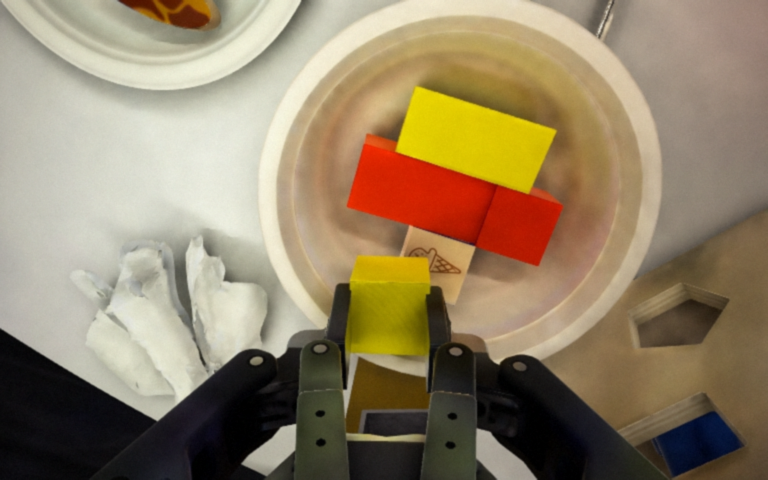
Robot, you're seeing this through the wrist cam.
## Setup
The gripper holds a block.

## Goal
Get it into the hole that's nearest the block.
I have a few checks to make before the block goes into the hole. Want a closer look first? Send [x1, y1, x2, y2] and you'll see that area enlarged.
[230, 190, 520, 480]
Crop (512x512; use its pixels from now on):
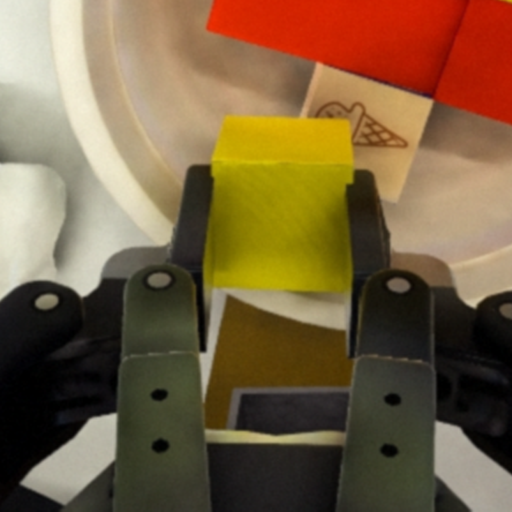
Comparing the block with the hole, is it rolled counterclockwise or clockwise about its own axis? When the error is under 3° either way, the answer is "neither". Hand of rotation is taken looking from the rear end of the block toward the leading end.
neither
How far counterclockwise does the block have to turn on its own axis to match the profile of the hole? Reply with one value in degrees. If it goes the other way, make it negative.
-2
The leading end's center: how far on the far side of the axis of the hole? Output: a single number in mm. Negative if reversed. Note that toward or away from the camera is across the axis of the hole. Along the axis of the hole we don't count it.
4.1
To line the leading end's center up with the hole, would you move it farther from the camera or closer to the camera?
closer
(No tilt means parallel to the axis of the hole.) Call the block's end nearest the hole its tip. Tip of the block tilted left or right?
Left
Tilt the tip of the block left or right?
Right
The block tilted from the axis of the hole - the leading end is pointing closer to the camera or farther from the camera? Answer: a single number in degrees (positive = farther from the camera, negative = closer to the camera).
-3
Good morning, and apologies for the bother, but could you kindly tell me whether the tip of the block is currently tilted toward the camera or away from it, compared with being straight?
Toward
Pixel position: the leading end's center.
(281, 258)
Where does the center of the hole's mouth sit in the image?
(297, 435)
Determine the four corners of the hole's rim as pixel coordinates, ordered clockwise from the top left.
(240, 393), (361, 392), (363, 484), (226, 485)
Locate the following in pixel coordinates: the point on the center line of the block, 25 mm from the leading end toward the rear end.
(284, 158)
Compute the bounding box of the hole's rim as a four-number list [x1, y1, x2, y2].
[226, 392, 363, 485]
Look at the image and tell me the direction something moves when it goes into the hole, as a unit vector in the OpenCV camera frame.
[0.07, 0.93, 0.35]
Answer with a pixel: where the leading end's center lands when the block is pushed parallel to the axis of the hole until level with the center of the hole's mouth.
(295, 424)
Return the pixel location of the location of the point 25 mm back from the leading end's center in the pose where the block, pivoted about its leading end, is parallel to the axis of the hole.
(274, 161)
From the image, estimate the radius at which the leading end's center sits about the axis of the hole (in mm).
4.1 mm
